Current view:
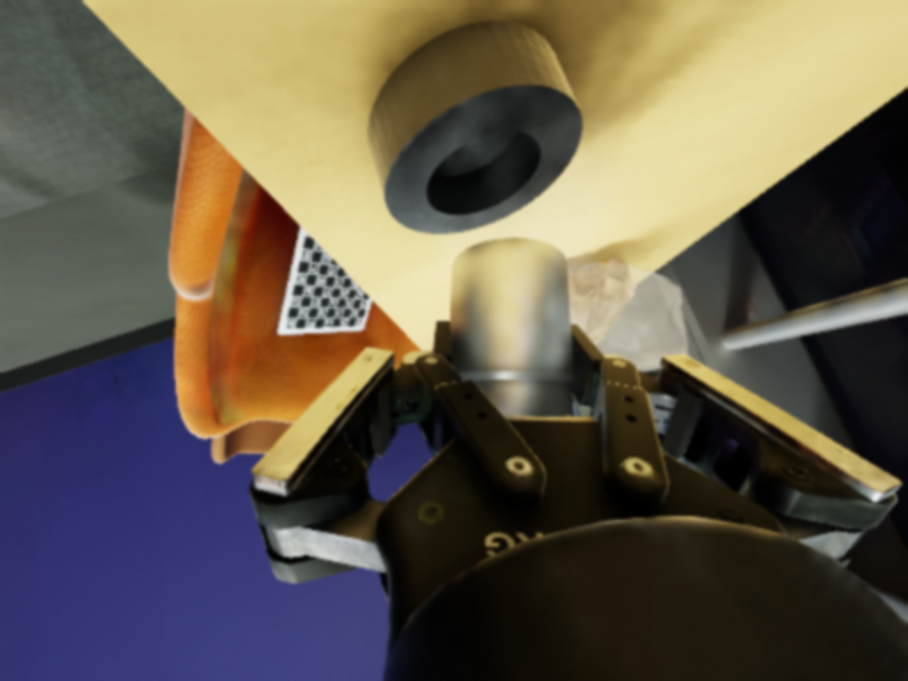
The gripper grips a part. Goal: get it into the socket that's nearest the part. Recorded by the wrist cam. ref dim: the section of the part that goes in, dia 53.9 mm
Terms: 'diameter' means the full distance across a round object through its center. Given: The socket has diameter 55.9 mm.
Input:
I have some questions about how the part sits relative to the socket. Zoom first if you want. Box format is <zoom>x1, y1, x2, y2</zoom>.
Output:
<zoom>220, 40, 650, 470</zoom>
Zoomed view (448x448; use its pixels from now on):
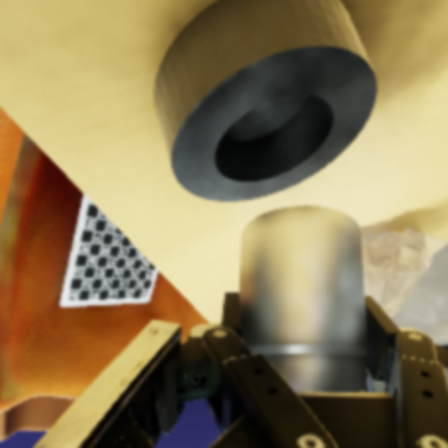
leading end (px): [299, 227]
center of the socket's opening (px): [273, 144]
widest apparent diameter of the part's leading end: 109 px
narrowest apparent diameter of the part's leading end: 42 px
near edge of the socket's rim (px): [259, 105]
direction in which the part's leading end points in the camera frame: [0.01, -0.99, 0.16]
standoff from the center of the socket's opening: 38 mm
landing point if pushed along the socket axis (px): [272, 155]
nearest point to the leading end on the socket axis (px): [301, 219]
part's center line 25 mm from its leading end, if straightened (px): [317, 277]

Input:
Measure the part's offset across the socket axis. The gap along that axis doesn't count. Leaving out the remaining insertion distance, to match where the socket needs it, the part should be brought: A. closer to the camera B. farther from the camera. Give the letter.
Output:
A

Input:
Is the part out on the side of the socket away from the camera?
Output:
Yes

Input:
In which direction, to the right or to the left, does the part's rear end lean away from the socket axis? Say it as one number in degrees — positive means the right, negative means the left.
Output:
-18

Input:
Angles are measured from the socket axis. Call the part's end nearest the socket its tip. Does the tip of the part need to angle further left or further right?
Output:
Further left
